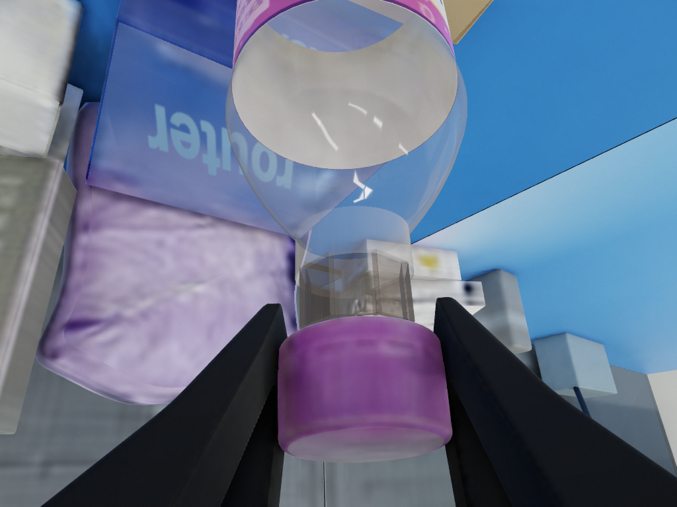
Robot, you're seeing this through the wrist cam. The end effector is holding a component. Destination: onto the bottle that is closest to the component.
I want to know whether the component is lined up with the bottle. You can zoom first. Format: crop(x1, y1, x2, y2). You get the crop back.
crop(260, 247, 520, 507)
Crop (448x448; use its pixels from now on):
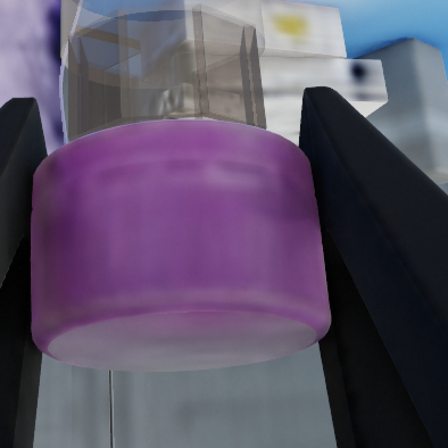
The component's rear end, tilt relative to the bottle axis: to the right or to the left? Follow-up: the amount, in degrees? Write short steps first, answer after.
Leading end at (170, 180)
10 mm back along its center line: (177, 272)
If it were straight, that would be at (176, 276)
The difference has a component of 0.6 px to the right
At about 9.71 px/mm, that's 0.6 / 9.71 = 0.1 mm
Its rear end leans asin(0.1 / 10) = 1° that way, so its leading end points to the left
Answer: Right, 1°
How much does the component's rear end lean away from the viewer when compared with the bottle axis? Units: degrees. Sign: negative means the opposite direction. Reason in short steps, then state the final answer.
If it were straight, the component would be seen about 77° from end-on
It's seen about 68° from end-on
Its rear end leans 77 - 68 = 9° toward the viewer, so its leading end points away from the viewer
Answer: -9
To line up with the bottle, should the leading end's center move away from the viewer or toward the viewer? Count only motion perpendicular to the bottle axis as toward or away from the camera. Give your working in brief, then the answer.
Leading end at (170, 180), bottle at (168, 144)
Gap along the axis ≈ 6.2 mm
Pushed straight on, it lands at (167, 125)
Its miss has a component of 18.4 px toward the viewer
Scale that way ≈ 2.42 px/mm
Offset = 18.4 / 2.42 = 7.6 mm
Answer: Away
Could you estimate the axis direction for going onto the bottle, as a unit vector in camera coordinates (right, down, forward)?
[-0.04, -0.90, 0.43]
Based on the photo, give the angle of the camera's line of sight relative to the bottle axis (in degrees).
74°
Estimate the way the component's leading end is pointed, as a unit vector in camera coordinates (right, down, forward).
[-0.04, -0.82, 0.57]
